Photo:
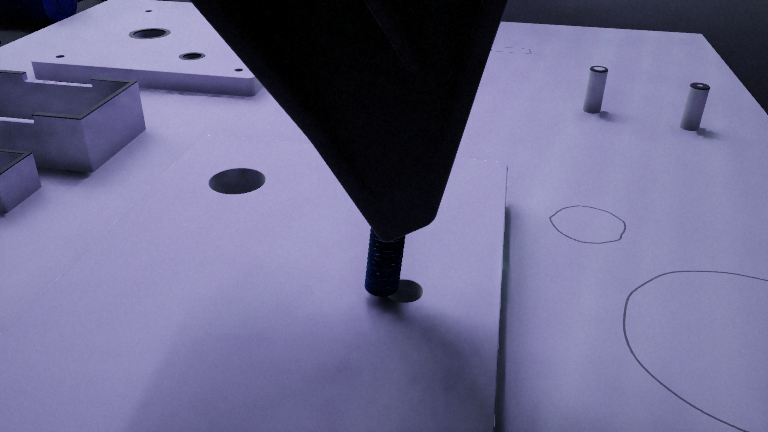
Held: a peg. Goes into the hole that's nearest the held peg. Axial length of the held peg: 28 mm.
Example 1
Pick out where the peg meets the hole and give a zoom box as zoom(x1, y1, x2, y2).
zoom(320, 220, 460, 360)
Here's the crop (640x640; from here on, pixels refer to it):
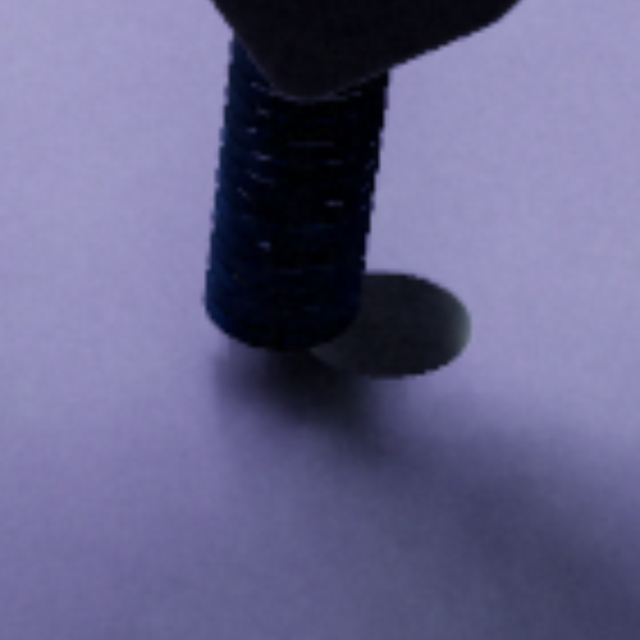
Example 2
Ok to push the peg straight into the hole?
No. Tilt the peg's rear end 4.7 degrees left, pivoting on its lower end. Move the peg 5.4 mm right and 2.2 mm away from the camera. Then push it straight in.
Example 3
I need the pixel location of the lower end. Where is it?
(281, 306)
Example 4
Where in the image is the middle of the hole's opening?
(384, 322)
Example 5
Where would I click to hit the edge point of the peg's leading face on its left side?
(202, 298)
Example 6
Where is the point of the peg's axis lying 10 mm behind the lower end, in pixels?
(300, 145)
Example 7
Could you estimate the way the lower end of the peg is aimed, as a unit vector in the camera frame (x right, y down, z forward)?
[-0.10, 0.84, 0.53]
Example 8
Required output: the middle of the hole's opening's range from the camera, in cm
16.1 cm
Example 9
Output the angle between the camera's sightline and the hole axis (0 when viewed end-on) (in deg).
53.1 degrees
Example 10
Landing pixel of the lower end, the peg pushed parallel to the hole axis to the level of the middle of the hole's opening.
(280, 345)
